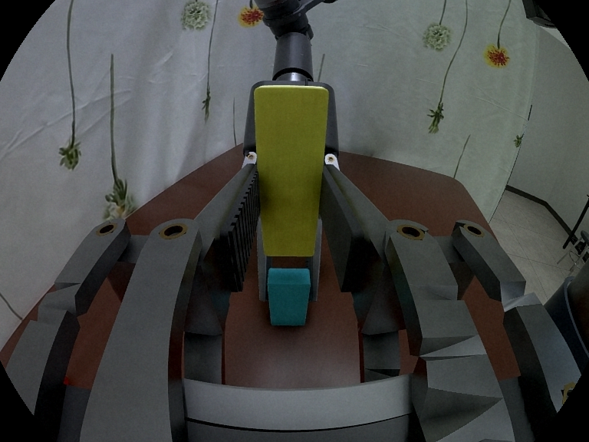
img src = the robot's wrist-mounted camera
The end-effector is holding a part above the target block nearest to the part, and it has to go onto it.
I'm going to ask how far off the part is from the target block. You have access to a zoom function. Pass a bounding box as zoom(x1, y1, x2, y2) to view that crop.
zoom(130, 40, 460, 370)
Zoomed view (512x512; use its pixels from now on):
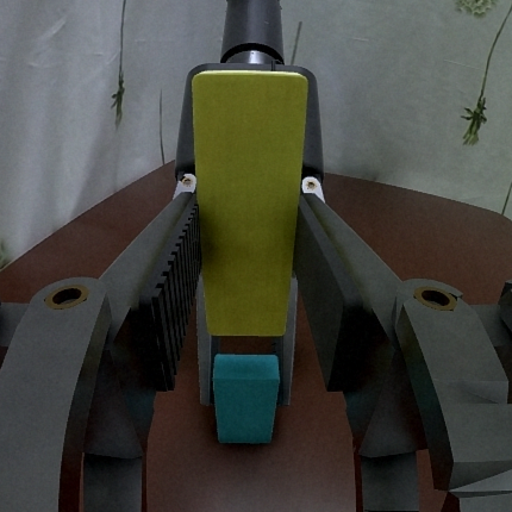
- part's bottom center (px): [246, 324]
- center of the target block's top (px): [246, 366]
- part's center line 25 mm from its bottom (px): [247, 270]
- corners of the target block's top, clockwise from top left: [214, 353], [277, 353], [279, 379], [212, 378]
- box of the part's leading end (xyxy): [207, 311, 284, 336]
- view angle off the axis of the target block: 40 degrees
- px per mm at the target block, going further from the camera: 1.8
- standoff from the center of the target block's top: 25.7 mm
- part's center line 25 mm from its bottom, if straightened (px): [247, 270]
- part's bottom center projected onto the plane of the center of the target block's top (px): [245, 367]
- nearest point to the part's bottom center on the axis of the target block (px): [247, 322]
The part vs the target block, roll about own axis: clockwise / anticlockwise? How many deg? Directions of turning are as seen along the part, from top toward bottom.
clockwise, 1 degree
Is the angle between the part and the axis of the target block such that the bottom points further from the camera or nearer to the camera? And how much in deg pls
further, 1 degree
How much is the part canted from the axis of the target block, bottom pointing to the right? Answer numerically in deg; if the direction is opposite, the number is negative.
0
